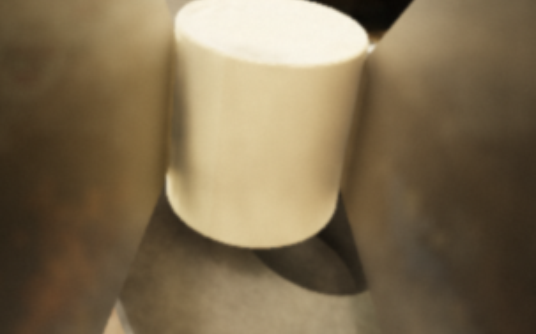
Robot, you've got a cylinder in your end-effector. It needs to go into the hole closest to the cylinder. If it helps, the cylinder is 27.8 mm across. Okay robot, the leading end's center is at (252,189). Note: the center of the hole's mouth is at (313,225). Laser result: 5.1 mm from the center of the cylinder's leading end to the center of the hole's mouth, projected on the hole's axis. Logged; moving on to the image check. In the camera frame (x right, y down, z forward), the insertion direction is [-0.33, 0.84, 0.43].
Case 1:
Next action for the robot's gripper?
Tilt the cylinder's rear end 12.8° to the right, pivoting on its leading end. Move the cylinder 12 mm to the right and 5 mm further from the camera. Then guide it straight in.

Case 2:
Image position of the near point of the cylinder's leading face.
(220,244)

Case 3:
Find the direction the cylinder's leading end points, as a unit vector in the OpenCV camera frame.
[-0.12, 0.91, 0.40]

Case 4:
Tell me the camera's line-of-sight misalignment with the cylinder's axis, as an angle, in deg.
53.1

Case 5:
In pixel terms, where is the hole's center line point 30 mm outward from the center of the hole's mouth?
(384,85)

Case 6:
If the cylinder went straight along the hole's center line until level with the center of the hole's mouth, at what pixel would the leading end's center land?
(242,212)

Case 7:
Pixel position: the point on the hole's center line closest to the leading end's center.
(324,204)

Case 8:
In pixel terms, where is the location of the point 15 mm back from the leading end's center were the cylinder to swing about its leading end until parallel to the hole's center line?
(282,117)
